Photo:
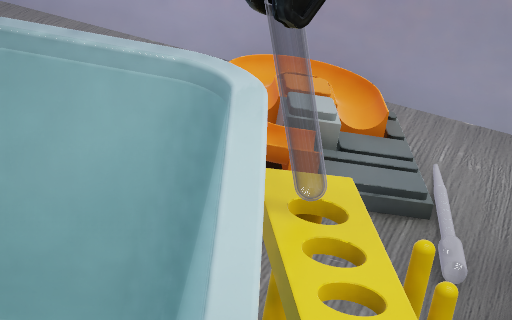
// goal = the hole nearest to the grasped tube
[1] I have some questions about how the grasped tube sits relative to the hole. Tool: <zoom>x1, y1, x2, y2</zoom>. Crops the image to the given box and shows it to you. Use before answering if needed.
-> <zoom>260, 110, 430, 280</zoom>
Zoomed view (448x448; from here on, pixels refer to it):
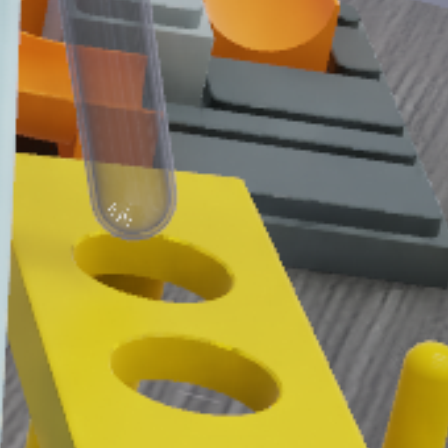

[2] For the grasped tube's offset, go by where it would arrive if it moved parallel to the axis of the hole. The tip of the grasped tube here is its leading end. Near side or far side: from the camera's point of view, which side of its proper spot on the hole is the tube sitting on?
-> Near side

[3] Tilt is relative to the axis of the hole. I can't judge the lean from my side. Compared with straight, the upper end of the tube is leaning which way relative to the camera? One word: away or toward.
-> toward

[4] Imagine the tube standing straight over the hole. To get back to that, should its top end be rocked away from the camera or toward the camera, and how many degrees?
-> Away from the camera, 8 degrees.

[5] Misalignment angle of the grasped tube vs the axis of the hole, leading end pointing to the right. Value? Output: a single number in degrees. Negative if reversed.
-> 18

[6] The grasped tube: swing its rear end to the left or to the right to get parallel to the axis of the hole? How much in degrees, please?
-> 18 deg right

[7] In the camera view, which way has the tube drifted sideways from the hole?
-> To the left

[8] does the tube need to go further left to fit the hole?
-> no
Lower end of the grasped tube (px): (139, 234)
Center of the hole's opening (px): (153, 265)
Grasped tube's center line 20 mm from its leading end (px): (119, 101)
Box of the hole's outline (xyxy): [73, 230, 232, 301]
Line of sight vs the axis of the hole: 67 deg
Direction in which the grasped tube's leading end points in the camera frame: [0.15, 0.88, 0.45]
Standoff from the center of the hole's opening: 5.4 mm
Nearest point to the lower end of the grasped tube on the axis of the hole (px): (160, 229)
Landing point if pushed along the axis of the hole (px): (131, 271)
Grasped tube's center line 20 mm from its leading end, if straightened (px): (168, 96)
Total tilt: 19 deg
